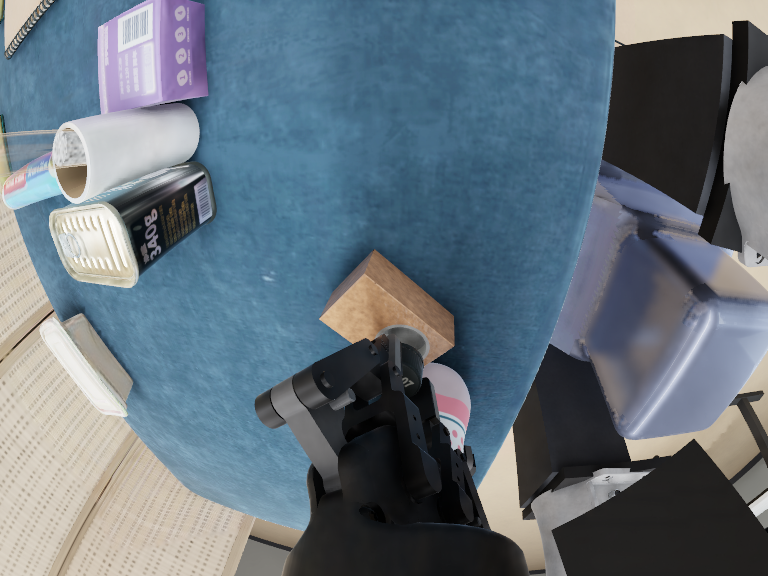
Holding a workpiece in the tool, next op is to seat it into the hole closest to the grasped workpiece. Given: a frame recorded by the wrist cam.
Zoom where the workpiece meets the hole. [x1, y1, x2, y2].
[330, 280, 450, 400]
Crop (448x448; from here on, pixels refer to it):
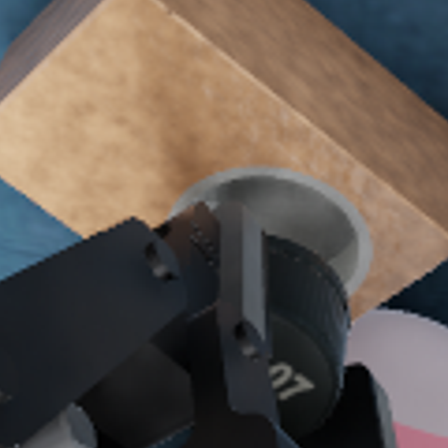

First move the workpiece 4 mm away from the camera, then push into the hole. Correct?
No. Swing the workpiece's back end 8.6° away from the camera, pivoting on its leading end. Then make that move, and guide it straight in.

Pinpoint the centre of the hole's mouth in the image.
(267, 247)

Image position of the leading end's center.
(257, 310)

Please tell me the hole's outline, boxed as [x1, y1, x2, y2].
[177, 176, 359, 311]

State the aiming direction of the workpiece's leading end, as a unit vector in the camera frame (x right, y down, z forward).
[0.15, -0.41, 0.90]

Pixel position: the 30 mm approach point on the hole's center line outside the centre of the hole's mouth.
(246, 370)

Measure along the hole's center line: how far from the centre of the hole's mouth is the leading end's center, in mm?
20 mm

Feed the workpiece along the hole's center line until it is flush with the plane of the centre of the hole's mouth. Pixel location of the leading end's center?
(271, 229)
